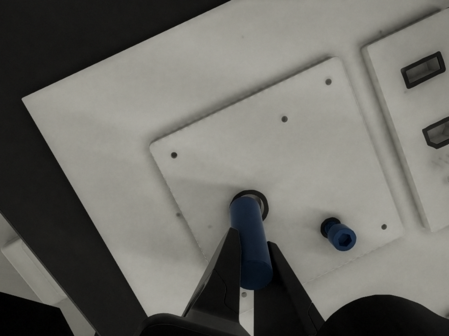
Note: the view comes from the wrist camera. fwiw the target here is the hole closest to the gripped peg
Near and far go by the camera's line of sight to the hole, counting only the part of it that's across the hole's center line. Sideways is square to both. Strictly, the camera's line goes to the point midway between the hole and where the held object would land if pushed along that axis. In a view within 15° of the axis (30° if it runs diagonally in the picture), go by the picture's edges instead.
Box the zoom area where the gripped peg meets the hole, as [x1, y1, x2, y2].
[160, 150, 280, 270]
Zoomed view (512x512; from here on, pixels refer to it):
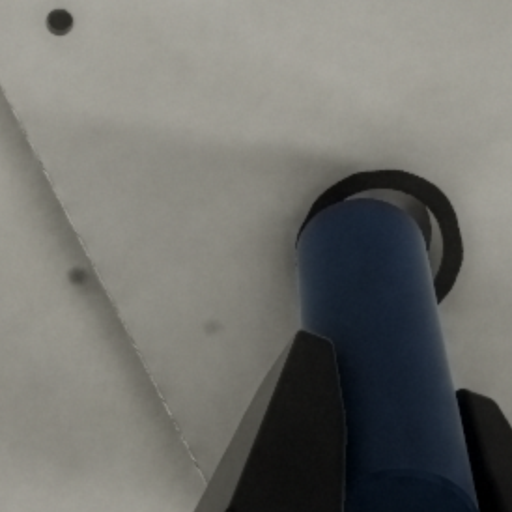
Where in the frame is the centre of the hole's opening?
(379, 252)
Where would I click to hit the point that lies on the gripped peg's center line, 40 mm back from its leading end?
(390, 467)
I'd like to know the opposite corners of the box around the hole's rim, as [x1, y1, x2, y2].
[313, 188, 444, 315]
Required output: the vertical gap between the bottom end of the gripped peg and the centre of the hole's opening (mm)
8.5 mm
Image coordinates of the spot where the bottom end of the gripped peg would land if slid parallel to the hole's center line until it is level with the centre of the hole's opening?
(349, 232)
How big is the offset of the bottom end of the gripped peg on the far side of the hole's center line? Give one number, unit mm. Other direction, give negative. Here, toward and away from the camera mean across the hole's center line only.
-4.3
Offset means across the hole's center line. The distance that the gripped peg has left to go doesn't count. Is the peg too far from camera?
No
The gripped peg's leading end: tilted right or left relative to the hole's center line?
right
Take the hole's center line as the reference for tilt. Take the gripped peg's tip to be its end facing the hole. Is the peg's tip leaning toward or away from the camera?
It's leaning toward the camera.
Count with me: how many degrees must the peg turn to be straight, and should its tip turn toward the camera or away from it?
11 degrees, away from the camera.
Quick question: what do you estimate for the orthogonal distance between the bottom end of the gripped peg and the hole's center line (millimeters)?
4.8 mm
